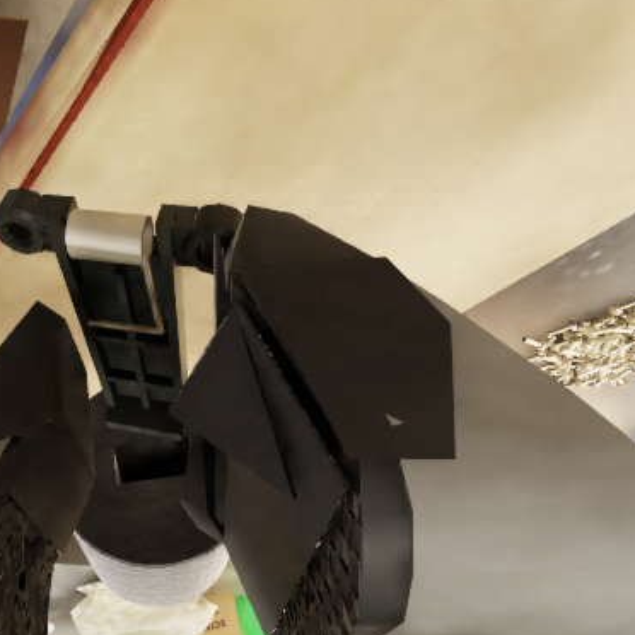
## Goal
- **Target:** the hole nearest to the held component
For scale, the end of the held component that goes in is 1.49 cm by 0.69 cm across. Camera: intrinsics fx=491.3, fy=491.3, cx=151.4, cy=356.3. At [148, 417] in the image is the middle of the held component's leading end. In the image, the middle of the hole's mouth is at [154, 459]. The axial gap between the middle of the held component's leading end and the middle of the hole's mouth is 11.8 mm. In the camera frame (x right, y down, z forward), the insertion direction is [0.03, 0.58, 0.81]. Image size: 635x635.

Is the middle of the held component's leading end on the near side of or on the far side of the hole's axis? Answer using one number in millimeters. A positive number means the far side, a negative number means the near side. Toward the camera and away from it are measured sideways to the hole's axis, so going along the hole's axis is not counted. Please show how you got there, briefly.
Leading end at [148, 417], hole at [154, 459]
Gap along the axis ≈ 11.8 mm
Pushed straight in, it lands at [150, 444]
Its miss has a component of 15.0 px to the far side
Scale that way ≈ 4.43 px/mm
Offset = 15.0 / 4.43 = 3.4 mm
Final answer: +3.4
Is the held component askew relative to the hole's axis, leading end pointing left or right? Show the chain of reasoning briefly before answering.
Leading end at [148, 417]
30 mm back along its center line: [127, 321]
If it were straight, that would be at [141, 317]
The difference has a component of 13.7 px left
At about 7.05 px/mm, that's 13.7 / 7.05 = 1.9 mm
Its back end leans asin(1.9 / 30) = 4° that way, so its leading end points right
Final answer: Right
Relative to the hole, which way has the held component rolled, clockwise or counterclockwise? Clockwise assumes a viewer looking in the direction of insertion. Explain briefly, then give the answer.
Across its leading end, its midline runs from [111, 411] to [186, 424]
Matched to the hole, that would run from [110, 424] to [186, 411]
So it's rolled about 21° clockwise
Final answer: Clockwise
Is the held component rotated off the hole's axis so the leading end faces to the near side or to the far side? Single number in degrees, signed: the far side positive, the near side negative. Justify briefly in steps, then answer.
If it were straight, the held component would be seen about 28° from end-on
It's seen about 28° from end-on
Its back end leans 28 - 28 = 0°
Final answer: 0
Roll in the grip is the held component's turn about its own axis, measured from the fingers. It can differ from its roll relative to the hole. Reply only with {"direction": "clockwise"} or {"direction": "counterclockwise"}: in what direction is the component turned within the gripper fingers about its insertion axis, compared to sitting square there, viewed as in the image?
{"direction": "clockwise"}
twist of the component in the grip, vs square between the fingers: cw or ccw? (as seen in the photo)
cw
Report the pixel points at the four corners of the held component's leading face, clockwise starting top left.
[116, 396], [189, 408], [182, 440], [106, 427]
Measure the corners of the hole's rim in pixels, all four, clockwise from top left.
[113, 445], [190, 435], [197, 473], [116, 484]
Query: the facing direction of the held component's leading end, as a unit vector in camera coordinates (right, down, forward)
[0.09, 0.56, 0.82]
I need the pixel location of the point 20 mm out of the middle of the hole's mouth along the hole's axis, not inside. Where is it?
[151, 412]
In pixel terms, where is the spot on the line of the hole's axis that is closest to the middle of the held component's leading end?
[153, 433]
